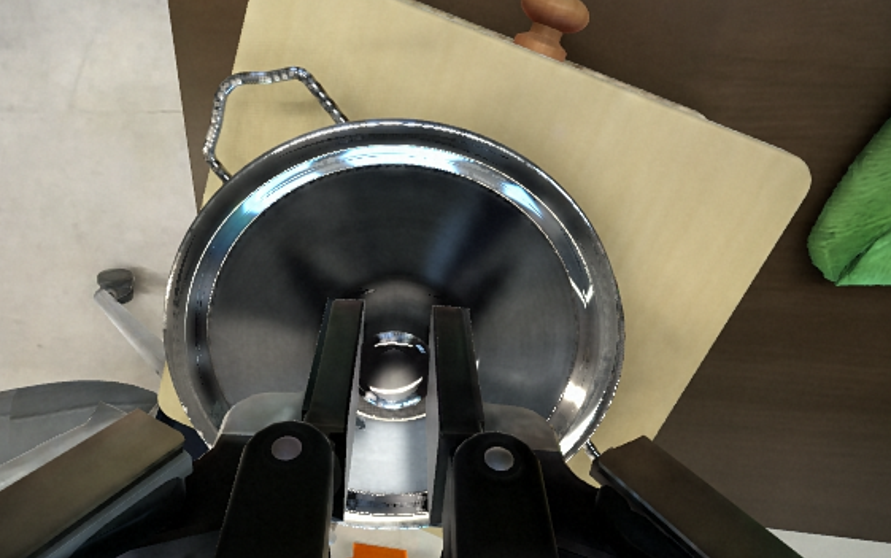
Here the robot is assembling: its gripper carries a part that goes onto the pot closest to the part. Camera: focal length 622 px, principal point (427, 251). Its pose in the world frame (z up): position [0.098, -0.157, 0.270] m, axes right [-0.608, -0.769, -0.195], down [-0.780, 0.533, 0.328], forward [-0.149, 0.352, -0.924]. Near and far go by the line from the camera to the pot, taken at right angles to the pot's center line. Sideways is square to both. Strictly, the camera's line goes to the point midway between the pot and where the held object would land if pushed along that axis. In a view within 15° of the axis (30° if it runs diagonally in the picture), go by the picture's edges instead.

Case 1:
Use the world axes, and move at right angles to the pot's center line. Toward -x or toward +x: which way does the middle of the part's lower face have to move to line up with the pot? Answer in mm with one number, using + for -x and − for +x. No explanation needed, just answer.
4
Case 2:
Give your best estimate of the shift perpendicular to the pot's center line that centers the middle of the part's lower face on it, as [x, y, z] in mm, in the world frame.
[-4.0, 2.4, 0.0]
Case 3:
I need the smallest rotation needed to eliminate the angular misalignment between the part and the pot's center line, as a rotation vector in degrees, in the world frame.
[-10, 8, 0]
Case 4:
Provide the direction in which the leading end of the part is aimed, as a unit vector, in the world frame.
[0.14, 0.18, -0.97]
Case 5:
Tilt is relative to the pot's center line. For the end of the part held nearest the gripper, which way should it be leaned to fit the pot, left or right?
left
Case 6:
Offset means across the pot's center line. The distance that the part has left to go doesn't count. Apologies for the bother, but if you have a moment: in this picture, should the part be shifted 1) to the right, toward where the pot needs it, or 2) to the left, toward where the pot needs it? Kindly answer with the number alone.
1
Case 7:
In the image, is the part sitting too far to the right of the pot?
No
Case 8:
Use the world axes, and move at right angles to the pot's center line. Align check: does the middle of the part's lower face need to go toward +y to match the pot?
yes
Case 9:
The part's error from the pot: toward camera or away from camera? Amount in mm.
Toward camera, 4 mm.
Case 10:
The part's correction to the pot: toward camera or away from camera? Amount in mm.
Away from camera, 4 mm.
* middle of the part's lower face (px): (394, 344)
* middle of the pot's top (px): (410, 338)
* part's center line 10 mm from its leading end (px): (394, 368)
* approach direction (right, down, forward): [0.19, -0.33, 0.92]
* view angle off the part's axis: 28.2°
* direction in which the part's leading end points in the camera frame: [-0.03, -0.34, 0.94]
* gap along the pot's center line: 12 mm
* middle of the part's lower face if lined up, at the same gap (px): (398, 363)
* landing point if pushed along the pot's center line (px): (407, 320)
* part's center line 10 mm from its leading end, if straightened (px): (383, 367)
